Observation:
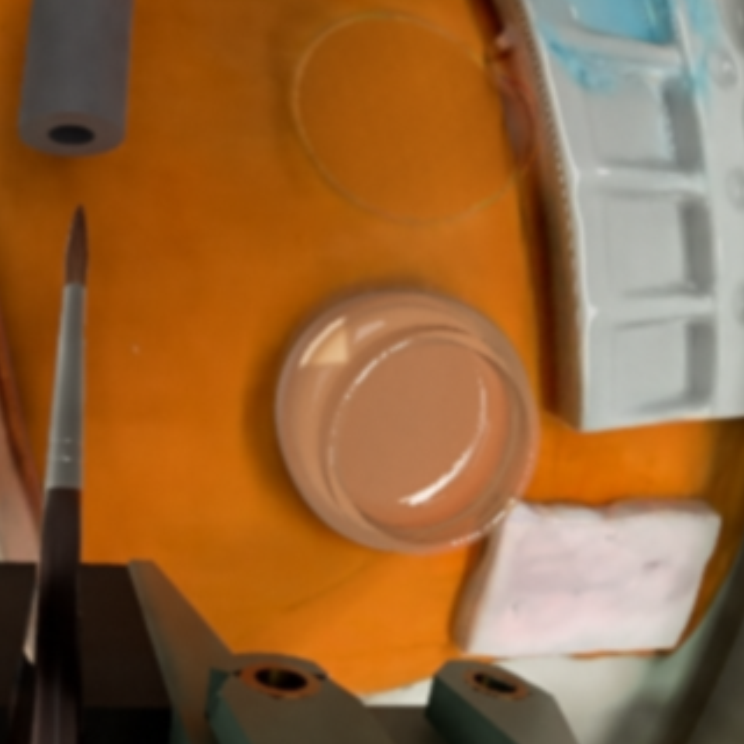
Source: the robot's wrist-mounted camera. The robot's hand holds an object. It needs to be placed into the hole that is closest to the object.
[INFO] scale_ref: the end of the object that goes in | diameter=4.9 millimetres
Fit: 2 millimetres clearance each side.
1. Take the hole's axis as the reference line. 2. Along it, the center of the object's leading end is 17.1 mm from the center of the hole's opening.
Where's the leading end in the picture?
[80, 204]
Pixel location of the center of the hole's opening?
[71, 135]
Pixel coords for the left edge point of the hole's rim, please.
[47, 134]
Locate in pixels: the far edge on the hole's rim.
[70, 144]
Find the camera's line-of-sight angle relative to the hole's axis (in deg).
62.1
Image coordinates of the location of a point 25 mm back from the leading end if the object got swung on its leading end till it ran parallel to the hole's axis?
[72, 330]
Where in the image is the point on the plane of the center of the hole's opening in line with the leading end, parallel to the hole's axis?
[85, 127]
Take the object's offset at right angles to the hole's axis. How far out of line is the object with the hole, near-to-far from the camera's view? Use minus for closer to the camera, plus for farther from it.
-4 mm
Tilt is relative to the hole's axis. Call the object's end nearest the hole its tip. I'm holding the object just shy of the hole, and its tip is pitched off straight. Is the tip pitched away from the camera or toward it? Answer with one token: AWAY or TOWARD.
AWAY
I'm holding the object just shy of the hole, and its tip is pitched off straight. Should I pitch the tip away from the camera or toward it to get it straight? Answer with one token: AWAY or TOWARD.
TOWARD
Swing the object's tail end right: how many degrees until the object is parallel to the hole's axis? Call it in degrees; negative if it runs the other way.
0.3
